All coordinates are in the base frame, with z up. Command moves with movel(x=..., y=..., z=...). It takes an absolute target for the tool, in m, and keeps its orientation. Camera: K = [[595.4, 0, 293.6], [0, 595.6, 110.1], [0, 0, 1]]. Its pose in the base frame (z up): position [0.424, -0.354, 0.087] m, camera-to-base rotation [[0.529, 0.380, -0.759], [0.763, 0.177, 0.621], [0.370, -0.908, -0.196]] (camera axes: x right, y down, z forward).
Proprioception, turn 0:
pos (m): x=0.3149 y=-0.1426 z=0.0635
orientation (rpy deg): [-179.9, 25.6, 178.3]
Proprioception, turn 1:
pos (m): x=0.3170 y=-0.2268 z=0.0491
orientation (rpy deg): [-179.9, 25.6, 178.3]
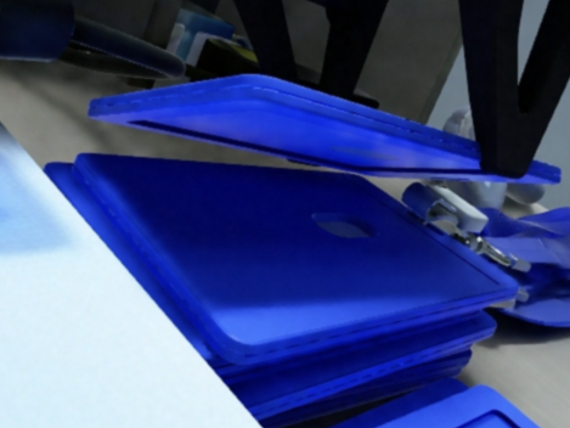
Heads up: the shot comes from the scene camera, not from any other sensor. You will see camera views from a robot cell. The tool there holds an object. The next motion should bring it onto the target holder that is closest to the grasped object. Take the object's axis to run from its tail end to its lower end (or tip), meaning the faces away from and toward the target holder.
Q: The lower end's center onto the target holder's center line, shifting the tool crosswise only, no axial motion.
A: movel(x=0.3219, y=-0.2266, z=0.0491)
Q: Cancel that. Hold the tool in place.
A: movel(x=0.3170, y=-0.2268, z=0.0491)
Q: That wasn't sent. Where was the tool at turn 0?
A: x=0.3149 y=-0.1426 z=0.0635
